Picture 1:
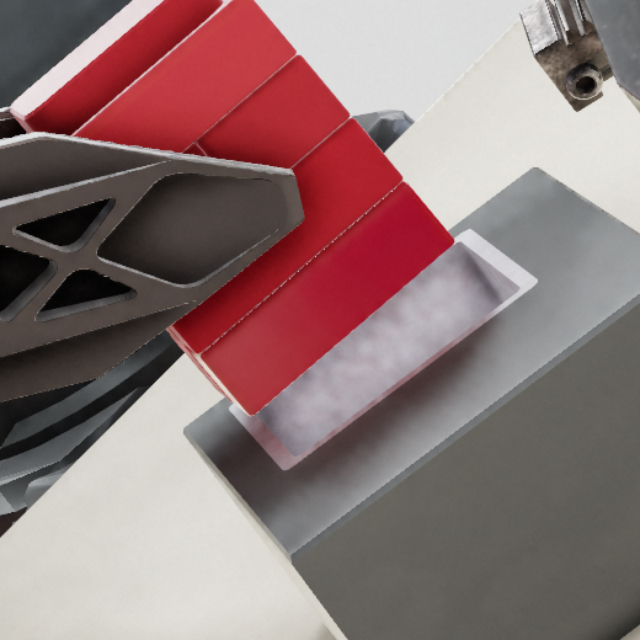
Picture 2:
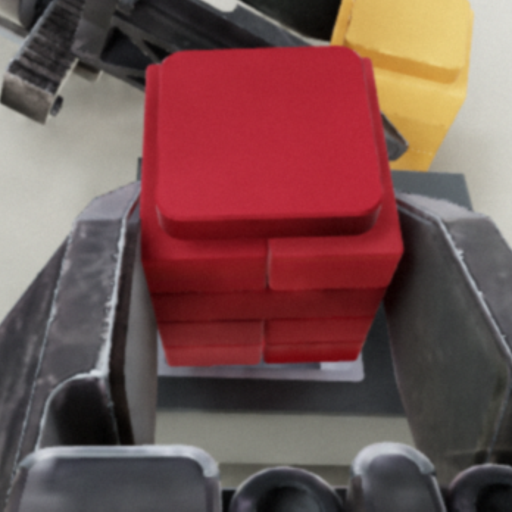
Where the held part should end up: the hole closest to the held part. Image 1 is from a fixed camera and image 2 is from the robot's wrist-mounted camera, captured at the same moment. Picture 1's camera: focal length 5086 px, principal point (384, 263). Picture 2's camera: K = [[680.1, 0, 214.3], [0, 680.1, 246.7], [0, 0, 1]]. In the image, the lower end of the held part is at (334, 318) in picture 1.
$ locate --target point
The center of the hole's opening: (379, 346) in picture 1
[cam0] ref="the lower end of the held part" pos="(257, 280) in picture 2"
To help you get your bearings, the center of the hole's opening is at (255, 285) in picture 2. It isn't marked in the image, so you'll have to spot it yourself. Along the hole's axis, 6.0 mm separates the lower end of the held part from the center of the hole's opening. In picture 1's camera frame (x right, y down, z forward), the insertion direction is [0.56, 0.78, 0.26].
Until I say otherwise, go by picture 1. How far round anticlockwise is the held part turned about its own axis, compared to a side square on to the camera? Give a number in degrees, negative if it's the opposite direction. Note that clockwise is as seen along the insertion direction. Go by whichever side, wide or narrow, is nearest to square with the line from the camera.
3

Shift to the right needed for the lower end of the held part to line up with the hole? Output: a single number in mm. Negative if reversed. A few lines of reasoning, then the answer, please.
Leading end at (334, 318), hole at (379, 346)
Gap along the axis ≈ 6.0 mm
Pushed straight in, it lands at (362, 357)
Its miss has a component of 20.2 px to the left
Scale that way ≈ 8.38 px/mm
Offset = 20.2 / 8.38 = 2.4 mm
Answer: 2.4

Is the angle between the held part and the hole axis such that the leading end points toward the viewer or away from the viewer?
toward
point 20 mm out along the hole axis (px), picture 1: (284, 214)
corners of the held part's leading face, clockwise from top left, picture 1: (216, 391), (413, 223), (457, 241), (251, 418)
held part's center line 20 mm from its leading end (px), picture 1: (227, 190)
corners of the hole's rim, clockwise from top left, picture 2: (170, 210), (334, 217), (352, 370), (163, 364)
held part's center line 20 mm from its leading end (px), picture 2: (260, 222)
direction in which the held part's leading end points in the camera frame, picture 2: [0.03, 0.49, 0.87]
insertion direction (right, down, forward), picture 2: [-0.08, 0.54, 0.84]
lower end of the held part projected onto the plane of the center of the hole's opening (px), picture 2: (253, 296)

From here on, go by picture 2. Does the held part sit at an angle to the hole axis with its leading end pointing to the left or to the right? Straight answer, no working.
right

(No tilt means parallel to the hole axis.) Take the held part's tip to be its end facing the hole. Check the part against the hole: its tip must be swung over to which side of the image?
Left
